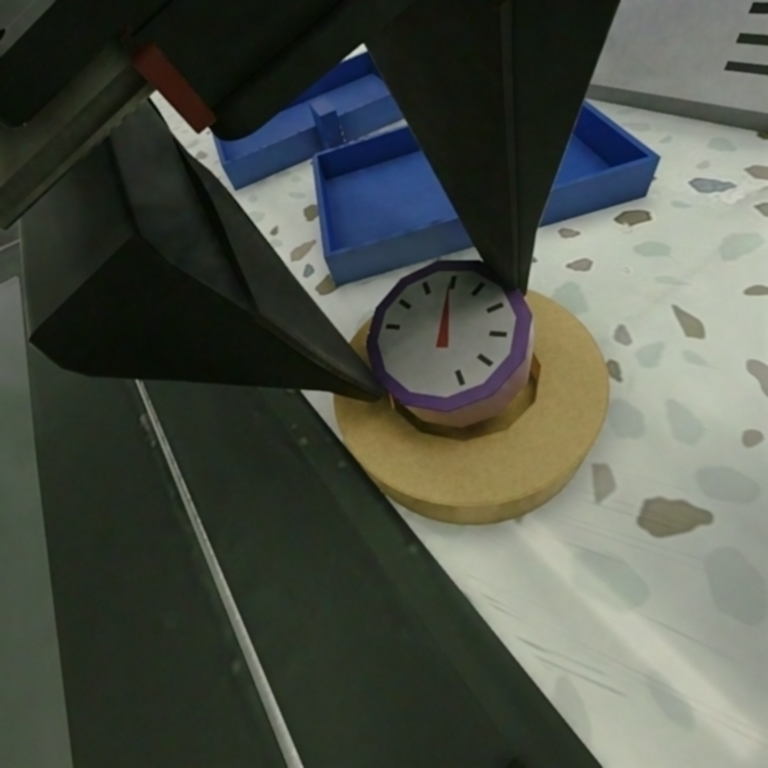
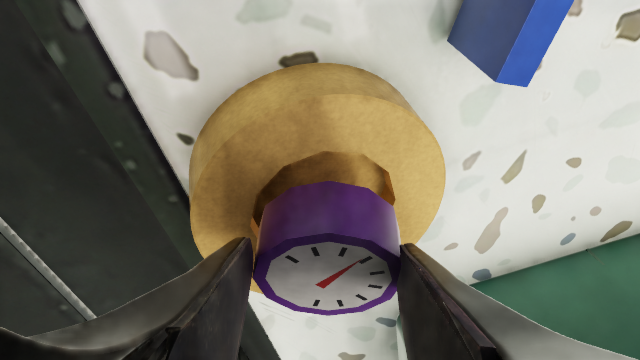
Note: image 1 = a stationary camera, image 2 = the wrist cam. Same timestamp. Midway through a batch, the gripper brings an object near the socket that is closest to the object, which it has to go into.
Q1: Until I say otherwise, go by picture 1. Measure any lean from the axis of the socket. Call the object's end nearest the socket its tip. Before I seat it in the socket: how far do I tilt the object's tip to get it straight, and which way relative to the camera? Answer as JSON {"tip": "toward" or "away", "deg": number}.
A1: {"tip": "toward", "deg": 14.1}
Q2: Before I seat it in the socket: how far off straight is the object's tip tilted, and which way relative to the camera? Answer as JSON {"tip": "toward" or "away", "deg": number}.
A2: {"tip": "away", "deg": 14.1}
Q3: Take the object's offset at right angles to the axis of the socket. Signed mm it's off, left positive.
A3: 0.7 mm
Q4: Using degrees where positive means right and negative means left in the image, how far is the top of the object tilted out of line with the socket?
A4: -9.0°
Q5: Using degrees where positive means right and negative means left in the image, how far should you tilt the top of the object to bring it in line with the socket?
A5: 9.0°
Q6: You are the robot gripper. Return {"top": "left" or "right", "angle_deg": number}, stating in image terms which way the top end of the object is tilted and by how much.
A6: {"top": "left", "angle_deg": 9.0}
